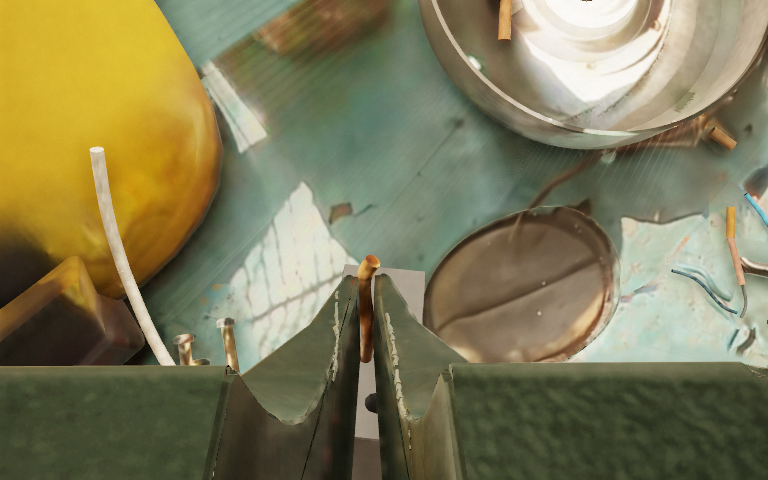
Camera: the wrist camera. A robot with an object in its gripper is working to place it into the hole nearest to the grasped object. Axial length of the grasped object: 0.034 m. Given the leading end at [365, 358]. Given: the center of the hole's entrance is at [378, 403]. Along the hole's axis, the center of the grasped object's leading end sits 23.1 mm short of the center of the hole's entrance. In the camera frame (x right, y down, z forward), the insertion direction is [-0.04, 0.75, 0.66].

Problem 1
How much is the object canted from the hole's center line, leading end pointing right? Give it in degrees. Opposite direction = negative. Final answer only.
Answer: 1

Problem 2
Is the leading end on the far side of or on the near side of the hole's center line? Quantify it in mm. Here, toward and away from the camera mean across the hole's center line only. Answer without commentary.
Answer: near side, 3.0 mm

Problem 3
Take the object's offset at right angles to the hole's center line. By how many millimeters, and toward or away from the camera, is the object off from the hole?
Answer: 3.0 mm toward the camera.

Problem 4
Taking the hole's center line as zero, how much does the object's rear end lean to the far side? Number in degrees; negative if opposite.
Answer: 1
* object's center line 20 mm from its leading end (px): [365, 302]
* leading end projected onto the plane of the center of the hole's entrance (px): [363, 411]
